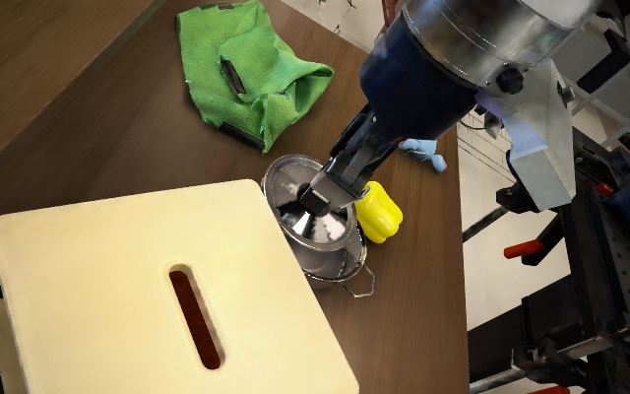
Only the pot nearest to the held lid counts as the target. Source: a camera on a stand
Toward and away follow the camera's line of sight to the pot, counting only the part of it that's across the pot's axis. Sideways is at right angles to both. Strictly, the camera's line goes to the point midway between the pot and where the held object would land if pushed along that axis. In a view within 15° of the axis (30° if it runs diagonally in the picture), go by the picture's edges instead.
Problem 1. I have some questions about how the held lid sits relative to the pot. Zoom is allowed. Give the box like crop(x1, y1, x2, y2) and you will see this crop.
crop(180, 90, 430, 340)
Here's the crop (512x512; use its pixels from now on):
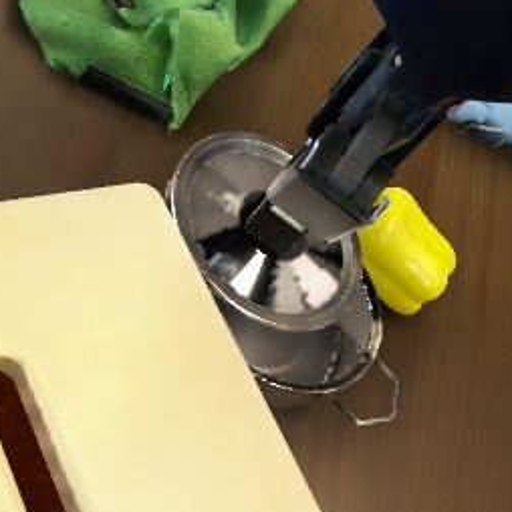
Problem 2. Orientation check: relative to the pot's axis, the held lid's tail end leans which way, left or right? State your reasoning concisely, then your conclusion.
Leading end at (268, 229)
10 mm back along its center line: (280, 218)
If it were straight, that would be at (279, 217)
The difference has a component of 2.4 px right
At about 2.32 px/mm, that's 2.4 / 2.32 = 1.0 mm
Its tail end leans asin(1.0 / 10) = 6° that way, so its leading end points left
=> right
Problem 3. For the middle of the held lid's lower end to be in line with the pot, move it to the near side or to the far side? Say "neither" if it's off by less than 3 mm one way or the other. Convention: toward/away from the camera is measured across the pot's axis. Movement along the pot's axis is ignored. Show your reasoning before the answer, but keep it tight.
Leading end at (268, 229), pot at (287, 289)
Gap along the axis ≈ 15.0 mm
Pushed straight on, it lands at (253, 248)
Its miss has a component of 8.1 px to the far side
Scale that way ≈ 1.63 px/mm
Offset = 8.1 / 1.63 = 5.0 mm
=> near side
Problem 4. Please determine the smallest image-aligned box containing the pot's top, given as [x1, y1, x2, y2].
[183, 197, 382, 393]
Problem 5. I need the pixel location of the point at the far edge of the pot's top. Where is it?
(336, 231)
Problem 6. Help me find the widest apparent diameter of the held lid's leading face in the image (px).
194 px
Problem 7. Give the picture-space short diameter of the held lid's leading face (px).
135 px
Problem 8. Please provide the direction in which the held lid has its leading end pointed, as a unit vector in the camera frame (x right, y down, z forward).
[-0.54, 0.48, 0.69]
